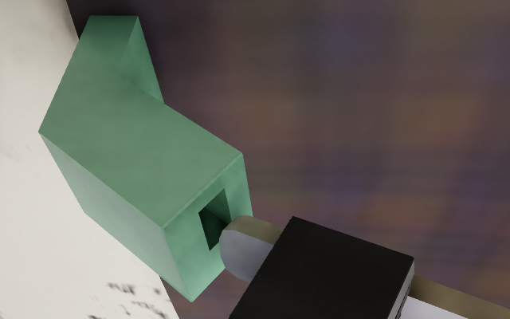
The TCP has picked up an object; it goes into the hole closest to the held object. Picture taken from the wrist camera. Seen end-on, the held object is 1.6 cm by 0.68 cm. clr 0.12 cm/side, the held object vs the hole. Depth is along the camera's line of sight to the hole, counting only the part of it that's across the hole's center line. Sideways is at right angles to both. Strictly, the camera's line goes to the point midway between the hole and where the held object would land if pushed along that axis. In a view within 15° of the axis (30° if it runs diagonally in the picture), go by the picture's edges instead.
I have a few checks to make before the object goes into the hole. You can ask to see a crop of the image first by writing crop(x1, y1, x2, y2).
crop(160, 130, 320, 290)
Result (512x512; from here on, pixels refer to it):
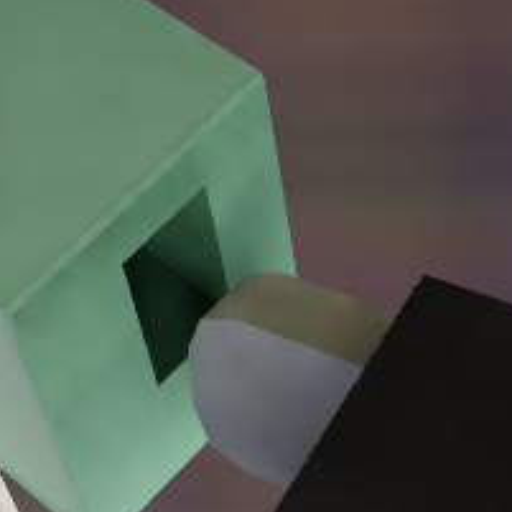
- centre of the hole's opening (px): (181, 289)
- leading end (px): (214, 353)
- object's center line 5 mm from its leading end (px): (265, 373)
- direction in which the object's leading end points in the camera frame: [-0.85, -0.26, 0.46]
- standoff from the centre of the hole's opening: 2.8 mm
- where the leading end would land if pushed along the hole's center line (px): (189, 335)
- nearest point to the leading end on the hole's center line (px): (206, 308)
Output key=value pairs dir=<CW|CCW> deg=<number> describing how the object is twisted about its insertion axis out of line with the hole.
dir=CW deg=17
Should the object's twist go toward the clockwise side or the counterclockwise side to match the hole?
counterclockwise
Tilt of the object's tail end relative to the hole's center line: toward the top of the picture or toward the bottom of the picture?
up
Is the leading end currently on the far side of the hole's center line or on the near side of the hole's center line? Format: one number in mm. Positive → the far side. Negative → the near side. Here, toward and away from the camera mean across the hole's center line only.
6.1
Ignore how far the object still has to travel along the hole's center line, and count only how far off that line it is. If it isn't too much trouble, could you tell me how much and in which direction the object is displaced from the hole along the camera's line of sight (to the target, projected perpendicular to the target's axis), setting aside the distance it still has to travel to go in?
6.1 mm away from the camera
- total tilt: 13°
